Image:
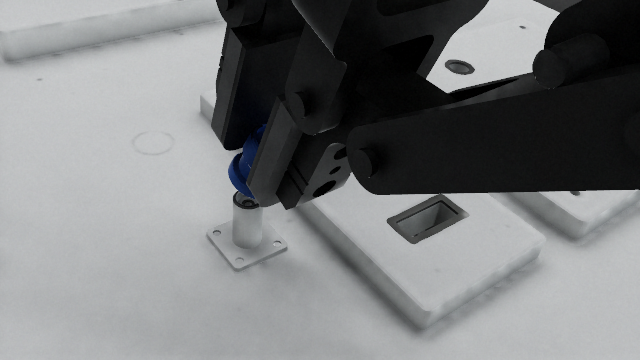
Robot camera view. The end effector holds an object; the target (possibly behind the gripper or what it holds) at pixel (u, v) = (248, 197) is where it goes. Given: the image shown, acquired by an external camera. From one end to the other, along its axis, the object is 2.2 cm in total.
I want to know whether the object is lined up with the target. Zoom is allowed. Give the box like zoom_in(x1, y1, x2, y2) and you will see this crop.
zoom_in(200, 150, 300, 250)
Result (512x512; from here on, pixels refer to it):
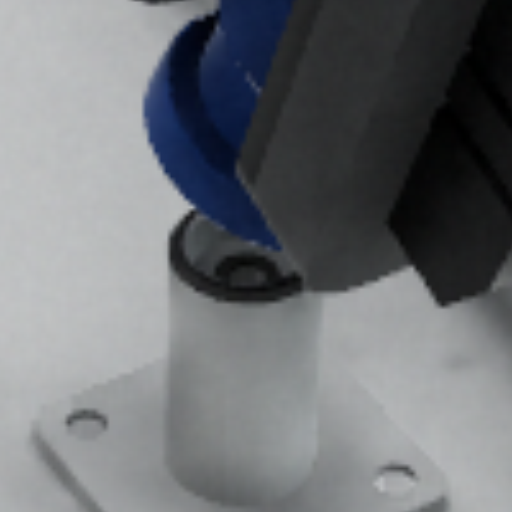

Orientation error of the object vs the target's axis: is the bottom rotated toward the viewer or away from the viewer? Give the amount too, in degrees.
Away, 10 degrees

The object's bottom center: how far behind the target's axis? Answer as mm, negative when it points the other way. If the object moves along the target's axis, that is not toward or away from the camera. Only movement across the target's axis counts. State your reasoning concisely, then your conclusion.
Bottom at (269, 147), target at (248, 242)
Gap along the axis ≈ 4.1 mm
Pushed straight on, it lands at (267, 206)
Its miss has a component of 36.5 px away from the viewer
Scale that way ≈ 12.37 px/mm
Offset = 36.5 / 12.37 = 3.0 mm
Answer: +3.0
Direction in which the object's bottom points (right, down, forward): [-0.47, 0.60, 0.65]
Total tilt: 23 degrees
